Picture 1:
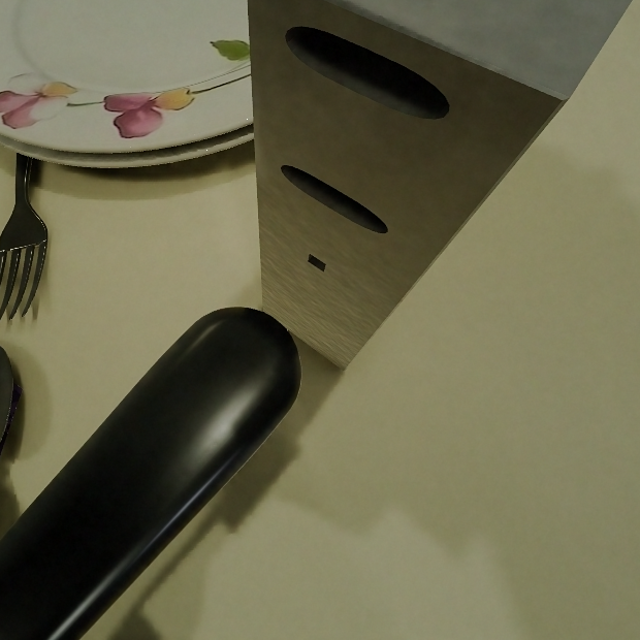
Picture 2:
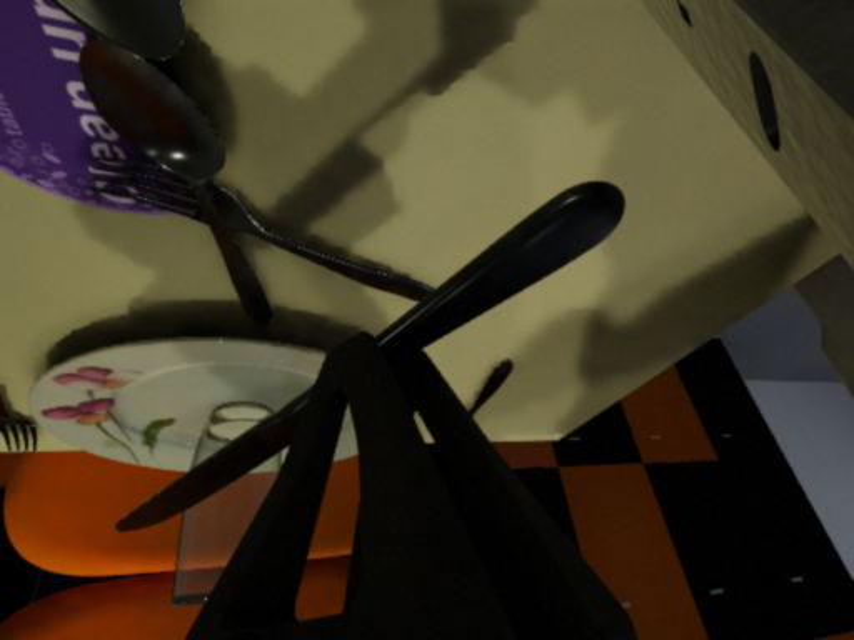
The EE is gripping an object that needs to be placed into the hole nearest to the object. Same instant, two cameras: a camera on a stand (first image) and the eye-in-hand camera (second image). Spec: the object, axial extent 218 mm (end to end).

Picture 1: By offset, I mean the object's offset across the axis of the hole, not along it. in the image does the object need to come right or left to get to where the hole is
left

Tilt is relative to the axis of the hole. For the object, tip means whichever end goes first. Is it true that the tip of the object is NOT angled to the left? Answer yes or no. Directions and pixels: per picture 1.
yes

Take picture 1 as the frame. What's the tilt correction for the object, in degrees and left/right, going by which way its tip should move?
3° left

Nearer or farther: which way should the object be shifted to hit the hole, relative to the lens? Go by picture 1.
Nearer

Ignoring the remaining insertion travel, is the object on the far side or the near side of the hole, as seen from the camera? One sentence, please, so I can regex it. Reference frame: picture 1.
It is on the far side.

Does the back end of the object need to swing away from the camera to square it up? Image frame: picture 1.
Yes

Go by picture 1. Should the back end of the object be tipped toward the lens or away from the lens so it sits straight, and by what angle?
Away from the lens, 6°

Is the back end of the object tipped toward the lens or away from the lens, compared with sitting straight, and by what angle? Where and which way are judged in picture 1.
Toward the lens, 6°
